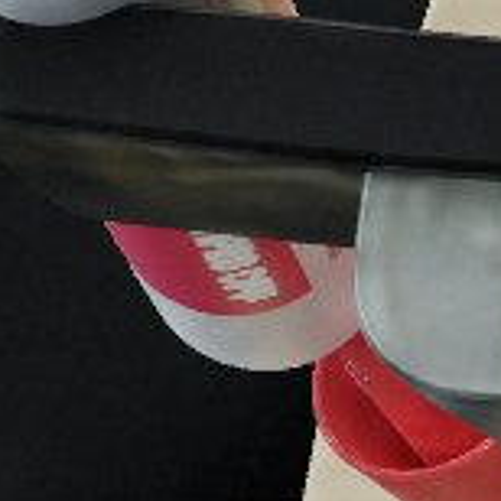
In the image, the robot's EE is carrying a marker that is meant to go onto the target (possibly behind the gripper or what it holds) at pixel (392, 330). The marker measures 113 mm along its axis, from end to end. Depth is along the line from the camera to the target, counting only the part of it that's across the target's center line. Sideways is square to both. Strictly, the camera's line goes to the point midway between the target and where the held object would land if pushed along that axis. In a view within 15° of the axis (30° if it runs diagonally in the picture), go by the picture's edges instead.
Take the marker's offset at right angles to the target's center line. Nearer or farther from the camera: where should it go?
nearer
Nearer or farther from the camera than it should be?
farther
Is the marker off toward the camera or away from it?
away
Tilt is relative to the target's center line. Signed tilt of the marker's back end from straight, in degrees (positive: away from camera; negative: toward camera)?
-25°
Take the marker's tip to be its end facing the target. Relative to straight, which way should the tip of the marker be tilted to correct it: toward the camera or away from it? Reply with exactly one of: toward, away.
toward
